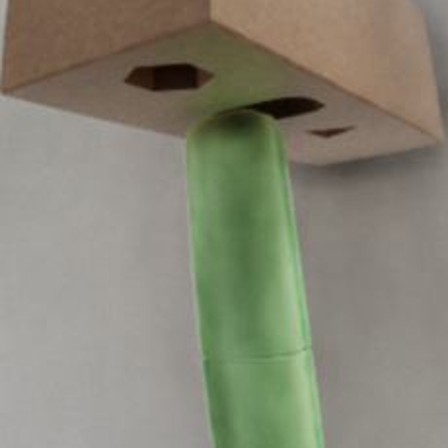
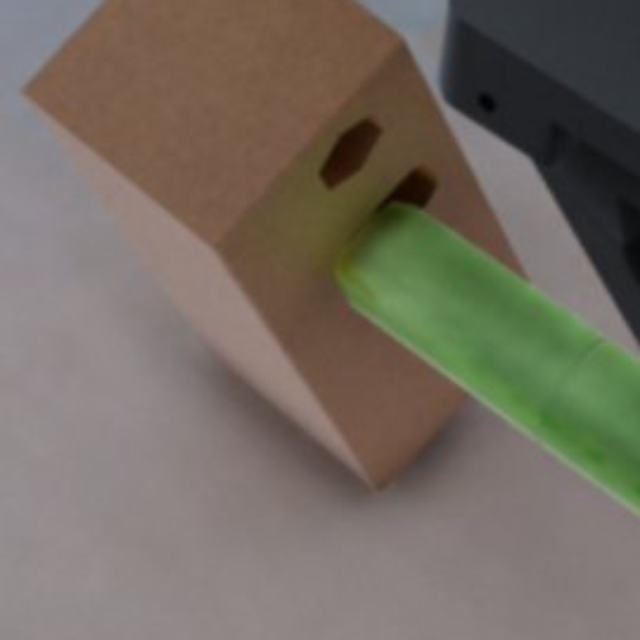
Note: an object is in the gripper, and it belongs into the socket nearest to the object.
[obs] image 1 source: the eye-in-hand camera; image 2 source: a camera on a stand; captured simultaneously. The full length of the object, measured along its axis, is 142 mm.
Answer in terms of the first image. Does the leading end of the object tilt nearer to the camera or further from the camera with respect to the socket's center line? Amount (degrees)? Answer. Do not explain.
further, 3 deg
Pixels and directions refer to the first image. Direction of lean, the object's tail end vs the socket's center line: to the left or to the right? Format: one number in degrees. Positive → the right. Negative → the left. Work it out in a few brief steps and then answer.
Leading end at [230, 118]
30 mm back along its center line: [249, 305]
If it were straight, that would be at [244, 305]
The difference has a component of 5.5 px to the right
At about 6.56 px/mm, that's 5.5 / 6.56 = 0.8 mm
Its tail end leans asin(0.8 / 30) = 2° that way, so its leading end points to the left
=> 2
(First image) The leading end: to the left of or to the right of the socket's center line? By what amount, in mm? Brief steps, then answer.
Leading end at [230, 118], socket at [267, 112]
Gap along the axis ≈ 0.7 mm
Pushed straight in, it lands at [230, 114]
Its miss has a component of 37.2 px to the left
Scale that way ≈ 6.15 px/mm
Offset = 37.2 / 6.15 = 6.0 mm
=> left, 6.0 mm
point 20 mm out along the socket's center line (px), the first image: [277, 235]
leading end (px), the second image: [363, 241]
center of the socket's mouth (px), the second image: [389, 220]
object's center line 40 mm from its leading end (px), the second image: [589, 402]
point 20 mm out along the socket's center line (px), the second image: [497, 305]
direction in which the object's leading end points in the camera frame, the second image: [-0.75, -0.53, 0.40]
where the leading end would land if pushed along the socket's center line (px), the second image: [360, 238]
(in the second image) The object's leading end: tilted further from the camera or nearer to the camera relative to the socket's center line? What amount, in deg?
further, 1 deg
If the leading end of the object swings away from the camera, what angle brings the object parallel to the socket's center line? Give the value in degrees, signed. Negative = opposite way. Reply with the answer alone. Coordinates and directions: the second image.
-1
